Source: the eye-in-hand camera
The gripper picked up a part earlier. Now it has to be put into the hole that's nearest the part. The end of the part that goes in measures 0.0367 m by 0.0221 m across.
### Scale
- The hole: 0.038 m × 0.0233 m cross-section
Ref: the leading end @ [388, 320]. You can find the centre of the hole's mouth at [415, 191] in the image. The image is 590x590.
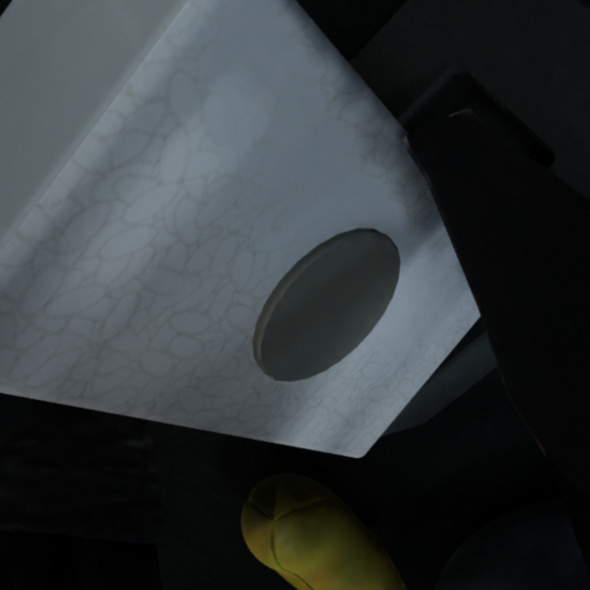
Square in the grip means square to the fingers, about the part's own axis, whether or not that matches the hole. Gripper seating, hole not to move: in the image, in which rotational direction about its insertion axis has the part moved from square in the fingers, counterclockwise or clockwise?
Counterclockwise
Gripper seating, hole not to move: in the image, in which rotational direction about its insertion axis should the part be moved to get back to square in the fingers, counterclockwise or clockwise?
Clockwise
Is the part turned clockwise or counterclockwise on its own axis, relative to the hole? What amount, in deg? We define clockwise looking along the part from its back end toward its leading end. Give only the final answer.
Counterclockwise, 13 degrees
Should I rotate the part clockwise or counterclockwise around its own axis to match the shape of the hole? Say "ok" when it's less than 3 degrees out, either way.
Clockwise
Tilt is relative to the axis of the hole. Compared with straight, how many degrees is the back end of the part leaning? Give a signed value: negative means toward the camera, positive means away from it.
+5°
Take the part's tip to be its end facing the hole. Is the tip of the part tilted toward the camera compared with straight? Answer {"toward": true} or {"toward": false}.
{"toward": true}
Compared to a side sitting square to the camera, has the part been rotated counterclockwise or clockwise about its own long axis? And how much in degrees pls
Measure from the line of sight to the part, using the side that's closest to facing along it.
Clockwise, 10 degrees
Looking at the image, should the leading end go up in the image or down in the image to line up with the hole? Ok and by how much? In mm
Up, 21.0 mm
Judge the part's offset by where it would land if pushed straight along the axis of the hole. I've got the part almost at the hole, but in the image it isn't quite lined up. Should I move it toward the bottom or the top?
top
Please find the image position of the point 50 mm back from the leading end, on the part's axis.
[186, 201]
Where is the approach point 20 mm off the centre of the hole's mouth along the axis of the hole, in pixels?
[366, 164]
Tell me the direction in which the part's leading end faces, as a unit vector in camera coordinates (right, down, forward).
[0.56, 0.35, 0.75]
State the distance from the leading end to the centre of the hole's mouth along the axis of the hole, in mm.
5.7 mm
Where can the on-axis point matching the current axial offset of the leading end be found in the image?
[402, 184]
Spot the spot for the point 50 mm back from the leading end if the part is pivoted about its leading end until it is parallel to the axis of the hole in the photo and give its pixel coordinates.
[186, 308]
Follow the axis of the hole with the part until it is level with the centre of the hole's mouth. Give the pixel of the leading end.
[401, 321]
